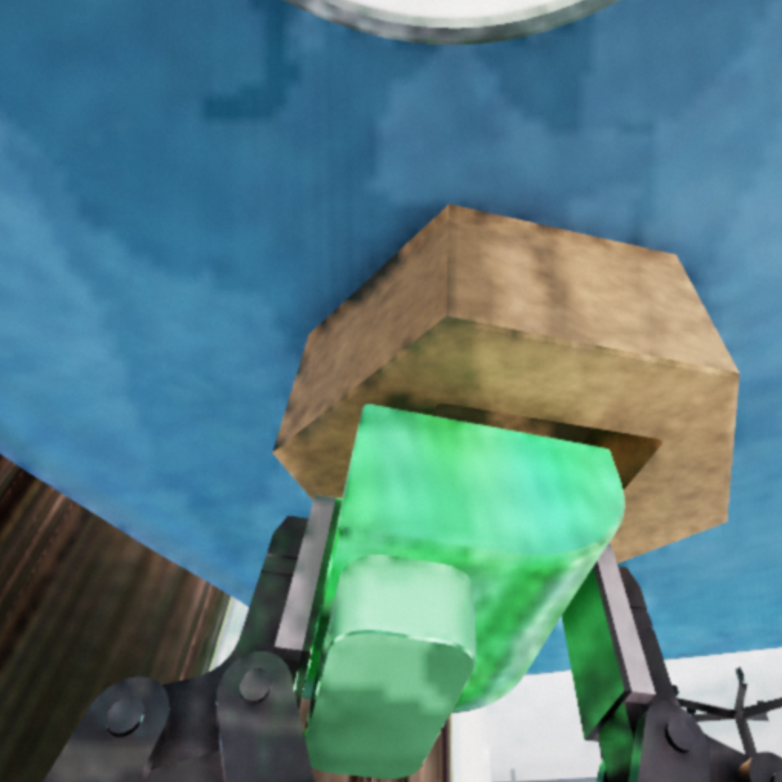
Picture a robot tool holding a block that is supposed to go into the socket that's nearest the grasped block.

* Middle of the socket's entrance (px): x=513, y=491
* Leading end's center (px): x=456, y=513
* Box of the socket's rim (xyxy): [390, 400, 666, 556]
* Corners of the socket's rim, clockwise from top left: x=436, y=400, x=666, y=440, x=568, y=556, x=390, y=532
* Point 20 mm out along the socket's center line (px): x=519, y=557
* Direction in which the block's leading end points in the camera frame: [0.01, -0.52, 0.85]
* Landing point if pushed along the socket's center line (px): x=456, y=472
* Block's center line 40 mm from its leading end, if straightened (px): x=455, y=686
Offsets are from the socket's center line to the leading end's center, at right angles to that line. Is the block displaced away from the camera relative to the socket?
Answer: No
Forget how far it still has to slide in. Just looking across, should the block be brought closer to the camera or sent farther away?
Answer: farther away
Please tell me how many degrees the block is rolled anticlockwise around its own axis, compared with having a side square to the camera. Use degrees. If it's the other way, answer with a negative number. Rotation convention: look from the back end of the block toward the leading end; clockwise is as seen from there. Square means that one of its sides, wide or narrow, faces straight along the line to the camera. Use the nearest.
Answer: -15
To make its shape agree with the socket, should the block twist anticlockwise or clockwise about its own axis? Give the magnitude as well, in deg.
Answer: 0°
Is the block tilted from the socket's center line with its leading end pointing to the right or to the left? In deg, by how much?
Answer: Left, 1°
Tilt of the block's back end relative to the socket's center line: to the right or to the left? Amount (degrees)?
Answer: Right, 1°
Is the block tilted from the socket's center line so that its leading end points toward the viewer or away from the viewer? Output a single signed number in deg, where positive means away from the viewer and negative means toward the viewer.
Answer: 9
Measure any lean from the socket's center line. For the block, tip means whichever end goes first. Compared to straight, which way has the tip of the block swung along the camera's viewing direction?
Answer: Away from the camera
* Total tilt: 9°
